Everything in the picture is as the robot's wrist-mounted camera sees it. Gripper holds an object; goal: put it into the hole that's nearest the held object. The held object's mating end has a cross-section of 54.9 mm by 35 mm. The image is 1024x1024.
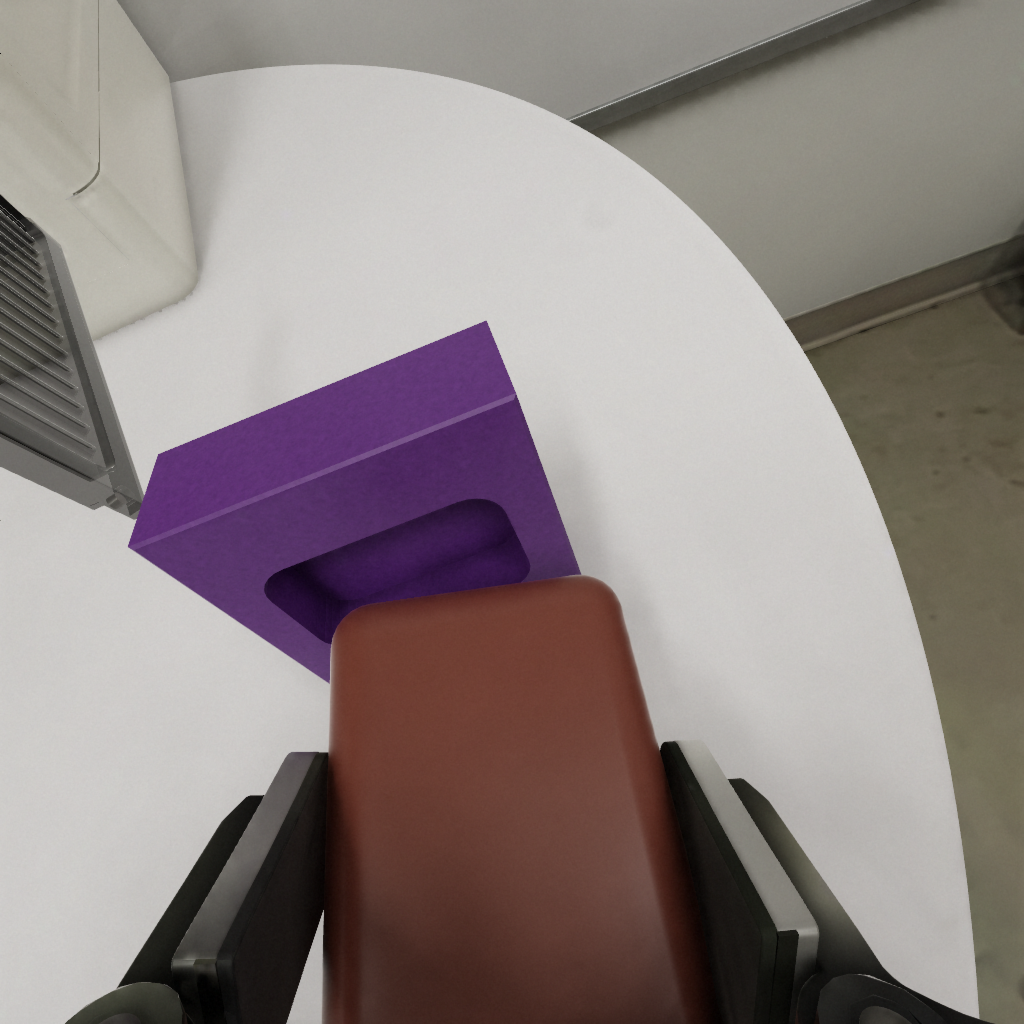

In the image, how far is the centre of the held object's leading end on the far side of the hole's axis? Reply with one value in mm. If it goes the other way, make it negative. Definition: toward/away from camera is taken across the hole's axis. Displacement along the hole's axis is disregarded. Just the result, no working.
-5
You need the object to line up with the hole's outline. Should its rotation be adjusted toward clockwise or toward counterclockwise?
It should be adjusted toward counterclockwise.
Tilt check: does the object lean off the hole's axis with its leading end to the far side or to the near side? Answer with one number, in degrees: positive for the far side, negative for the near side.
-12
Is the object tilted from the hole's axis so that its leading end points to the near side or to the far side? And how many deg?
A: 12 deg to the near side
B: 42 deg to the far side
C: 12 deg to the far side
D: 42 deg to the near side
A
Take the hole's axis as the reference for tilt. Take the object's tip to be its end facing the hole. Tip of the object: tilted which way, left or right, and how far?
4° to the right
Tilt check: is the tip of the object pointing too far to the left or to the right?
right
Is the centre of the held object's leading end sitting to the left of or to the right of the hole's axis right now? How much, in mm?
right, 15 mm
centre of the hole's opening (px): x=405, y=580
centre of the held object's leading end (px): x=478, y=608
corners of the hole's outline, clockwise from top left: x=247, y=583, x=494, y=488, x=537, y=578, x=337, y=652
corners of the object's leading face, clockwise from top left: x=345, y=600, x=597, y=565, x=582, y=615, x=378, y=644
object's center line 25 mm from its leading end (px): x=493, y=734
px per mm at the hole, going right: 4.4
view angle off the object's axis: 69 deg
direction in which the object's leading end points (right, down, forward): [-0.15, -0.85, 0.50]
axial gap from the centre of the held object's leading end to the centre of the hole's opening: 15 mm
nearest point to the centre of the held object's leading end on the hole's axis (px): x=412, y=634
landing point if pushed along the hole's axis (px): x=466, y=556
